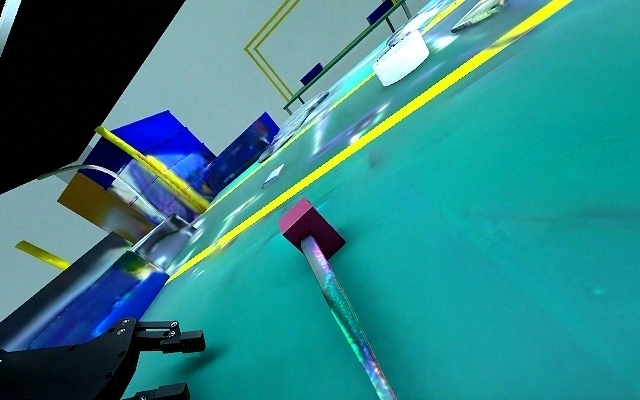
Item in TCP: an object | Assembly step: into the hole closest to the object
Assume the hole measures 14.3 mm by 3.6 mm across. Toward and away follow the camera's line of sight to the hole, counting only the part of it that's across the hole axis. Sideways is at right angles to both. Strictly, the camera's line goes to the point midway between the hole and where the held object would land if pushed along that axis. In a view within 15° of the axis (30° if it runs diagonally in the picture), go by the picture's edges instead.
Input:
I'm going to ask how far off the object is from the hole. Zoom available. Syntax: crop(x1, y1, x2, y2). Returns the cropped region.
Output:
crop(270, 210, 370, 310)
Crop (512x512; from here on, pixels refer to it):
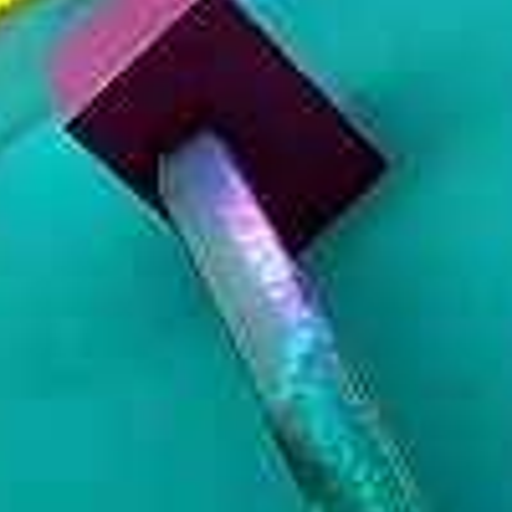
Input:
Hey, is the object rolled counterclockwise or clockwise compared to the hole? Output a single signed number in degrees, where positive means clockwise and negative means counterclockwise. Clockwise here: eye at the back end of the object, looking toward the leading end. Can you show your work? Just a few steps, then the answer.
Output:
Across its leading end, its midline runs from [155, 167] to [207, 127]
Matched to the hole, that would run from [157, 169] to [205, 124]
So it's rolled about 6° clockwise
=> 6
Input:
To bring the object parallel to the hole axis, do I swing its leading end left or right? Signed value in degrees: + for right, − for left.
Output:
0
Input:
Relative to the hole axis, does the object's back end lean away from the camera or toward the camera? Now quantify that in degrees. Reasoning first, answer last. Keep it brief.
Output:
Leading end at [181, 147]
50 mm back along its center line: [278, 334]
If it were straight, that would be at [271, 323]
The difference has a component of 13.3 px away from the camera
At about 6.58 px/mm, that's 13.3 / 6.58 = 2.0 mm
Its back end leans asin(2.0 / 50) = 2° that way, so its leading end points toward the camera
=> 2° away
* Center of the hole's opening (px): [177, 135]
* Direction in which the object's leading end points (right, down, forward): [-0.30, -0.32, 0.90]
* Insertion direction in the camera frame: [-0.28, -0.28, 0.92]
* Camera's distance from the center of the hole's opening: 19.7 cm
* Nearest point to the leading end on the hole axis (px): [178, 138]
